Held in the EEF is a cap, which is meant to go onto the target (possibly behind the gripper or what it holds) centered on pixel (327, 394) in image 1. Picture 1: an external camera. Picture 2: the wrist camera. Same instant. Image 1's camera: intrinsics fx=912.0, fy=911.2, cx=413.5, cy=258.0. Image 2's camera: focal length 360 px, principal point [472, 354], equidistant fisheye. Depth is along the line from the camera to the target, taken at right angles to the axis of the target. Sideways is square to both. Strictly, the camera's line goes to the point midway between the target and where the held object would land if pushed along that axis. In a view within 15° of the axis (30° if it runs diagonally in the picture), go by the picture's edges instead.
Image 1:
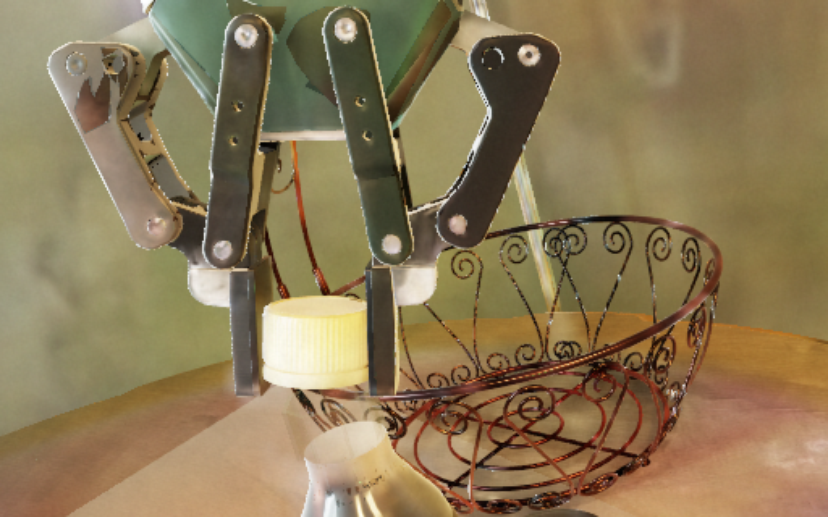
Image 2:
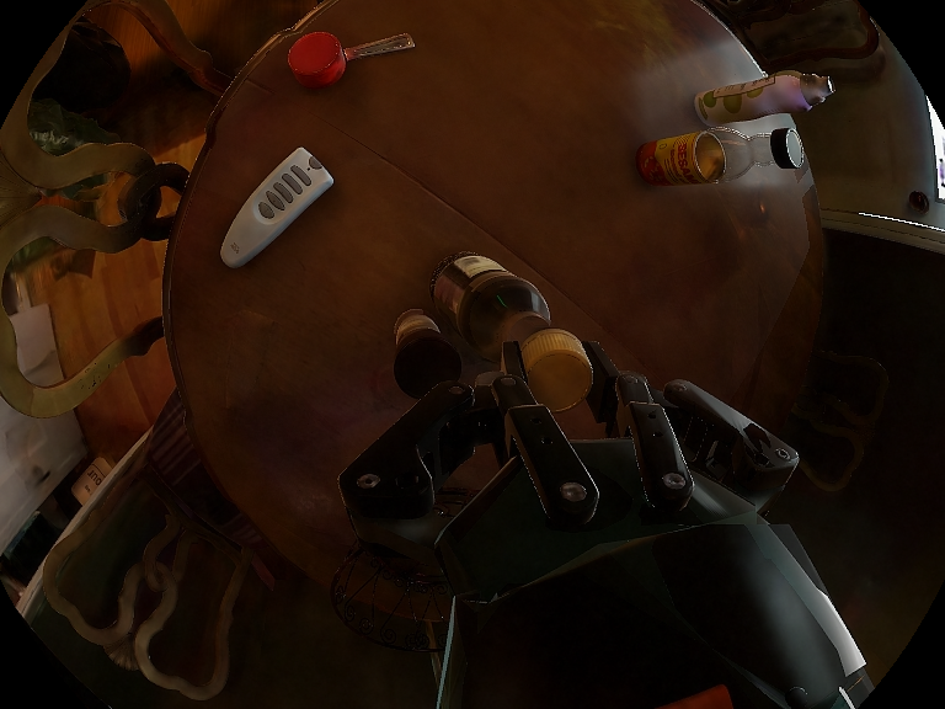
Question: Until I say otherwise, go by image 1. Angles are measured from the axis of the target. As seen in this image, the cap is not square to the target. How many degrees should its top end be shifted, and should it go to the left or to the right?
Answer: 17 degrees, to the left

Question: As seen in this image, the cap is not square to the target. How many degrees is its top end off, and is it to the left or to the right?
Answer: 17 degrees, to the right

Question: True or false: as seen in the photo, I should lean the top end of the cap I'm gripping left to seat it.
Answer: True

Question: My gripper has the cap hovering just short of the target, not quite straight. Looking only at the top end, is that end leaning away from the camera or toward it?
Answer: Away from the camera.

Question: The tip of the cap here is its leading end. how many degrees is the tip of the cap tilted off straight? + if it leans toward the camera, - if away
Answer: +4°

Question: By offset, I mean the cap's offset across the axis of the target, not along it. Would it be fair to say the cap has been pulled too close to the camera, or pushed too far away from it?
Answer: pushed
